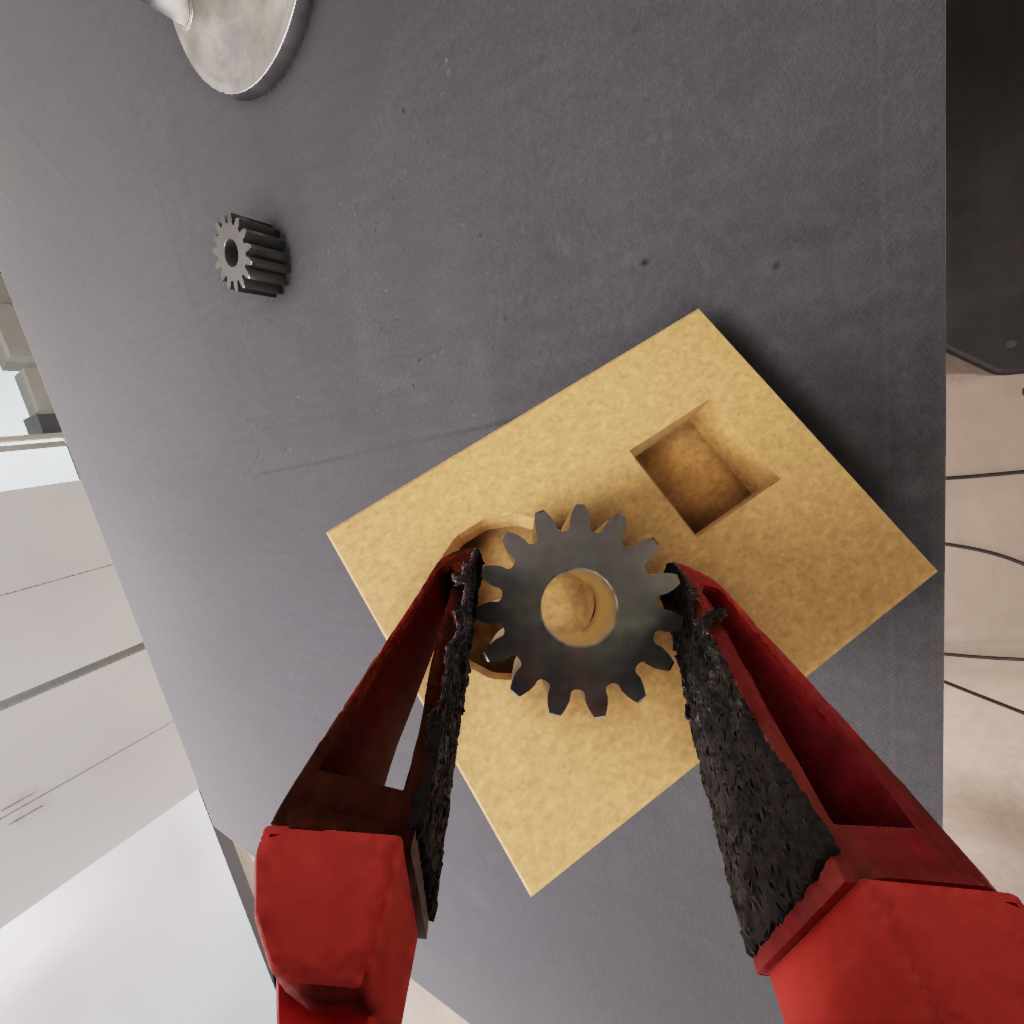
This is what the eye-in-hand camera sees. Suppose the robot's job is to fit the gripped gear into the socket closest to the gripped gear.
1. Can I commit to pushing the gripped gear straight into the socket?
No. Swing the gripped gear's back end 4° toward the top of the picture, pivoting on its leading end. Move the gripped gear 0.014 m to the left and 0.003 m toward the top of the picture. Then guide it straight in.

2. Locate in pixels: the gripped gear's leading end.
(566, 603)

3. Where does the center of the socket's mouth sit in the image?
(512, 593)

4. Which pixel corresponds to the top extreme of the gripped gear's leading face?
(564, 522)

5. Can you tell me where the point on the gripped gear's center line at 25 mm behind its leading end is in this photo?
(578, 607)

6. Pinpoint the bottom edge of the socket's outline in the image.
(512, 681)

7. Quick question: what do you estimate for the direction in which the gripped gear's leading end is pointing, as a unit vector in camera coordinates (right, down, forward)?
[0.02, 0.19, 0.98]

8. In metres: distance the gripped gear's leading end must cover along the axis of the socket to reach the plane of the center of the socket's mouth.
Hard to tell from nearly end-on: probably 0.004 to 0.016 m. A side view would settle it.

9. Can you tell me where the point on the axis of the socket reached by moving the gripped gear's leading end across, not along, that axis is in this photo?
(512, 592)

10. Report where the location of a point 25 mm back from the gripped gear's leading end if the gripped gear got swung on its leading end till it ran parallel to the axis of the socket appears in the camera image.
(581, 598)

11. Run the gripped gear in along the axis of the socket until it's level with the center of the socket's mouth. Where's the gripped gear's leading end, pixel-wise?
(563, 604)
